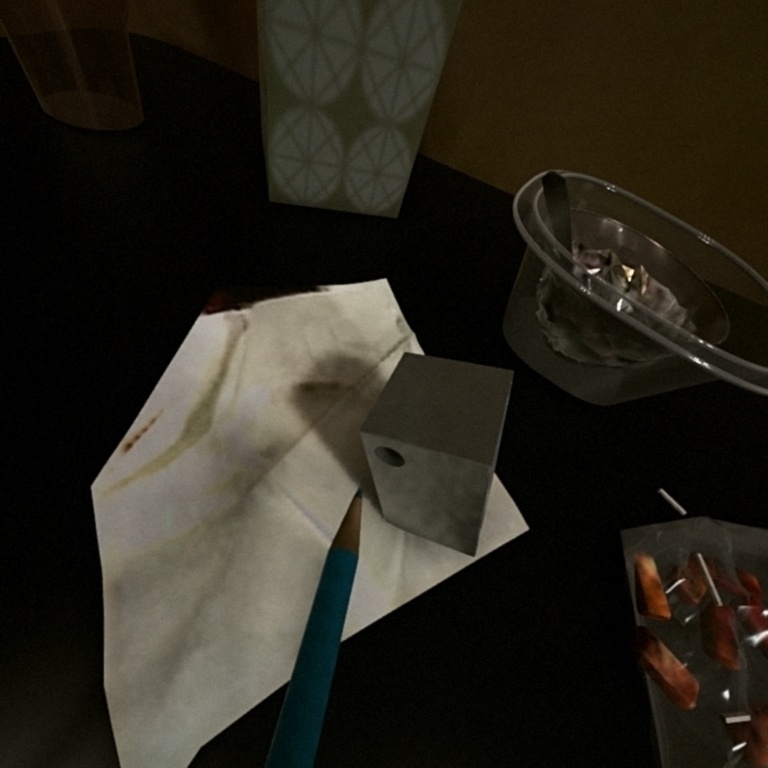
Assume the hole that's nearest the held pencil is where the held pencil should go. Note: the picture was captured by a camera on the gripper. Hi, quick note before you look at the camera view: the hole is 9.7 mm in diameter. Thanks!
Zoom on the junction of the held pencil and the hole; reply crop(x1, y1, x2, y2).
crop(260, 390, 450, 580)
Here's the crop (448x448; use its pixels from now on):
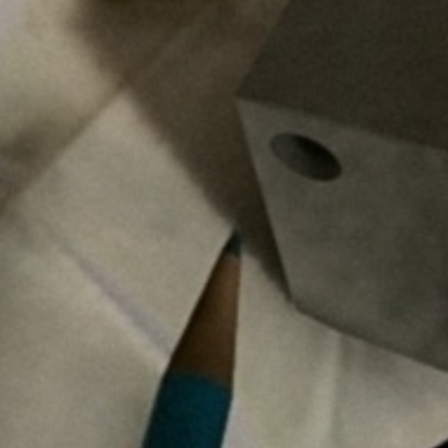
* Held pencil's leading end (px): (241, 213)
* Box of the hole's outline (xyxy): [269, 132, 342, 181]
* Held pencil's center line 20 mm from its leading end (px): (196, 390)
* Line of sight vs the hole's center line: 62 deg
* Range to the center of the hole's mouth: 10.2 cm
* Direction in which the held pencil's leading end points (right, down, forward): [0.17, -0.63, 0.76]
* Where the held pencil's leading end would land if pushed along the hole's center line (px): (281, 134)
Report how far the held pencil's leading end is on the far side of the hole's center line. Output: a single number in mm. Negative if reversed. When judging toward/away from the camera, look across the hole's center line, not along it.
-3
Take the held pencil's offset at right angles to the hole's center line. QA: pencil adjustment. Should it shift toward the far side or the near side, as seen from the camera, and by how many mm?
Far side, 3 mm
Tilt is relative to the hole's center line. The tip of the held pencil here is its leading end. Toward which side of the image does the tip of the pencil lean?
Left
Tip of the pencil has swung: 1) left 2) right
1
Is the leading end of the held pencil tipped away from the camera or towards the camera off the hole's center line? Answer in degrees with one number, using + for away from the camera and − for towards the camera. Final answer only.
+11
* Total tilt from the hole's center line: 16 deg
